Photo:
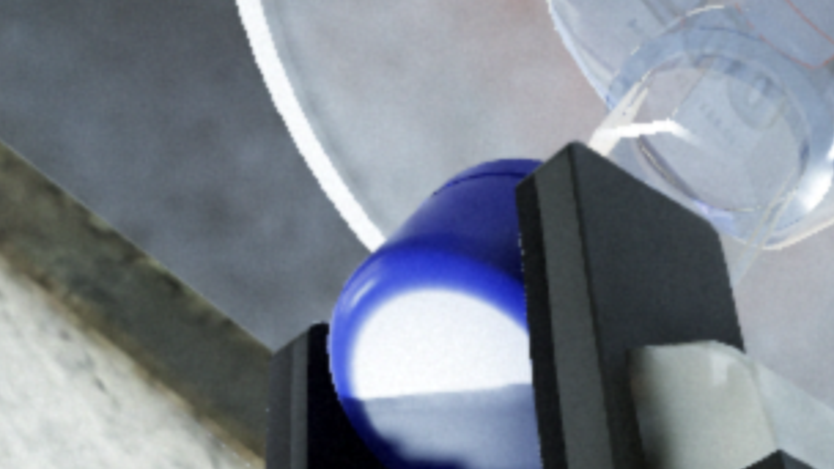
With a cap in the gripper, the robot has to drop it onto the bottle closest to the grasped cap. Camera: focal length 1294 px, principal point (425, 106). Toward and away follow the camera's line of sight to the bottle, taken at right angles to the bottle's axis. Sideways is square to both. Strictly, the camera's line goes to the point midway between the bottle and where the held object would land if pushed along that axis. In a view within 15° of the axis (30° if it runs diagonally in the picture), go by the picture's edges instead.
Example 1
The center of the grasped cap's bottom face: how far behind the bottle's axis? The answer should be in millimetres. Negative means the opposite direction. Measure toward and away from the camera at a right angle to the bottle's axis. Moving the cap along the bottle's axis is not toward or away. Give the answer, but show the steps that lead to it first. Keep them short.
Leading end at (537, 291), bottle at (664, 211)
Gap along the axis ≈ 25.2 mm
Pushed straight on, it lands at (621, 178)
Its miss has a component of 2.3 px toward the viewer
Scale that way ≈ 6.33 px/mm
Offset = 2.3 / 6.33 = 0.4 mm
Answer: -0.4
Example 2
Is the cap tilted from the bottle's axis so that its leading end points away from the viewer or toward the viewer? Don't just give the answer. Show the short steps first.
If it were straight, the cap would be seen about 44° from end-on
It's seen about 35° from end-on
Its tail end leans 44 - 35 = 9° toward the viewer, so its leading end points away from the viewer
Answer: Away
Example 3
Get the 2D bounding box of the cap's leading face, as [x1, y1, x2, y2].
[409, 159, 678, 417]
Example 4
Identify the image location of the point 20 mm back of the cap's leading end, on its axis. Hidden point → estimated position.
(464, 383)
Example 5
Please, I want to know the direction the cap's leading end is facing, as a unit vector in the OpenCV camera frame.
[0.43, -0.33, 0.84]
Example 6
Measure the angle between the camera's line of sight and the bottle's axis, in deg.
38°
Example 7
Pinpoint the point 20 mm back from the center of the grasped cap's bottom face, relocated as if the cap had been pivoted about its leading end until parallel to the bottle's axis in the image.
(453, 405)
